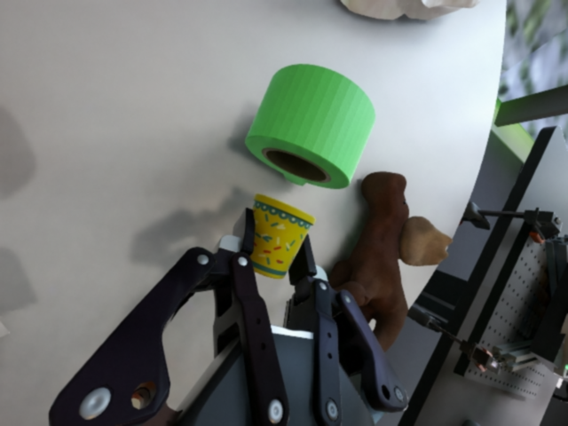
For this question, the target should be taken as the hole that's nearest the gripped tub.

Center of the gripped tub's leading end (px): (285, 206)
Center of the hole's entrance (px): (295, 166)
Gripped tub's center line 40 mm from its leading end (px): (264, 257)
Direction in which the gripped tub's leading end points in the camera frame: [0.39, -0.92, 0.04]
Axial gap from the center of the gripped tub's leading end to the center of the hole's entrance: 30.9 mm
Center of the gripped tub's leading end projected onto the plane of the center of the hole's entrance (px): (302, 167)

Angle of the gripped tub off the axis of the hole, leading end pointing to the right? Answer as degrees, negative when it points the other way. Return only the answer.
0

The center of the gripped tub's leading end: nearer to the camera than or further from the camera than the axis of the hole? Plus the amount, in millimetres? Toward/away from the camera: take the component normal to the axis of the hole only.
Hard to tell from this view: probably between 9.0 mm nearer and 3.0 mm further. I'd look again from closer, or from another side.
